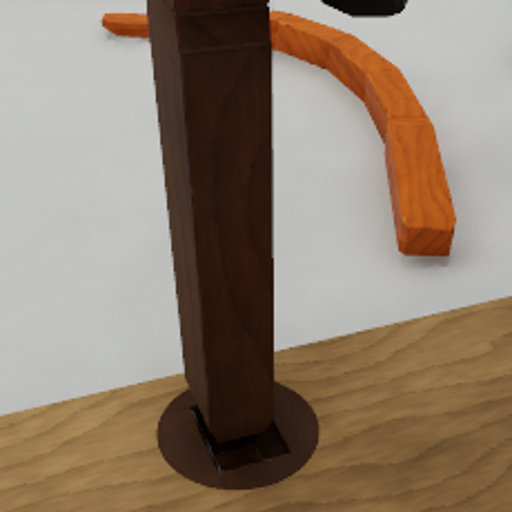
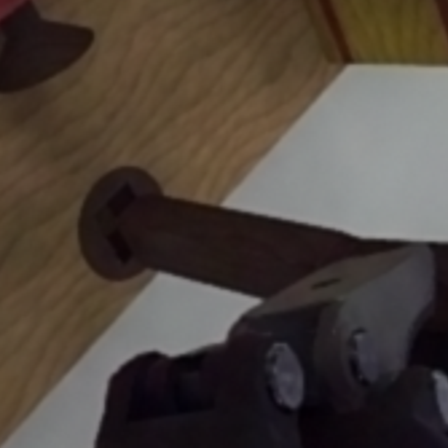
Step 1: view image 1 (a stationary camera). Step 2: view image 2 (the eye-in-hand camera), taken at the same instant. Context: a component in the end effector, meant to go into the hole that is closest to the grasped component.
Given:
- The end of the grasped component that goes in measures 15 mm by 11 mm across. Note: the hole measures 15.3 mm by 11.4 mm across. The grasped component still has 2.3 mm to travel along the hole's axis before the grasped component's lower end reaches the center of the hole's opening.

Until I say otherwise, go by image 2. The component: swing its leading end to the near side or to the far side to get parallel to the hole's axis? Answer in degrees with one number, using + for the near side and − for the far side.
-1
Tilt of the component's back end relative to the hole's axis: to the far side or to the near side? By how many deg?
Far side, 1 degree
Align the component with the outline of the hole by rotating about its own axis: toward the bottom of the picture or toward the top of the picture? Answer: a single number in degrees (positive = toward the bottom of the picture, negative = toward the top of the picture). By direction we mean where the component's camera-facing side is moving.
0
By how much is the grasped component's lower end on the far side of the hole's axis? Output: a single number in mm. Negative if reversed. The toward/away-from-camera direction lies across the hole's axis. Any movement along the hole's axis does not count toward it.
1.9
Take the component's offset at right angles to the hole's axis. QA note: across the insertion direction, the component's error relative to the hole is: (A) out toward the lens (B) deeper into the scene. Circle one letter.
B
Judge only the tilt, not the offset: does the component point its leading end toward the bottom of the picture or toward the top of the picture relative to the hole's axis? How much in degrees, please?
Up, 1 degree
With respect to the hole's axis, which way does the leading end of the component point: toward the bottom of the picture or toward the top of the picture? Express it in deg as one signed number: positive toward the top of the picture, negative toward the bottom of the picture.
1
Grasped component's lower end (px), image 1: (229, 414)
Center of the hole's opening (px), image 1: (238, 429)
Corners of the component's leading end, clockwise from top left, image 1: (191, 396), (243, 384), (269, 433), (215, 447)
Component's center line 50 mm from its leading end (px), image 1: (213, 125)
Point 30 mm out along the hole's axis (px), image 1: (232, 283)
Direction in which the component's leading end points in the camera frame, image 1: [-0.04, 0.70, 0.71]
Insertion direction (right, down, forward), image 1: [-0.04, 0.68, 0.73]
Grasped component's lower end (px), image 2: (136, 227)
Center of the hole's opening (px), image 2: (124, 223)
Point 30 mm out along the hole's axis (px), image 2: (212, 240)
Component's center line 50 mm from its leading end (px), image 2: (295, 265)
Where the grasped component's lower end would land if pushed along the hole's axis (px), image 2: (130, 226)
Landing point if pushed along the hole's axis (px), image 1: (230, 424)
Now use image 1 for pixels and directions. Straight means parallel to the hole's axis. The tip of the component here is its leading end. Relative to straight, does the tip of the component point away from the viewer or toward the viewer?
toward
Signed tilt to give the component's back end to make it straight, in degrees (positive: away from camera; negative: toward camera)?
-2°
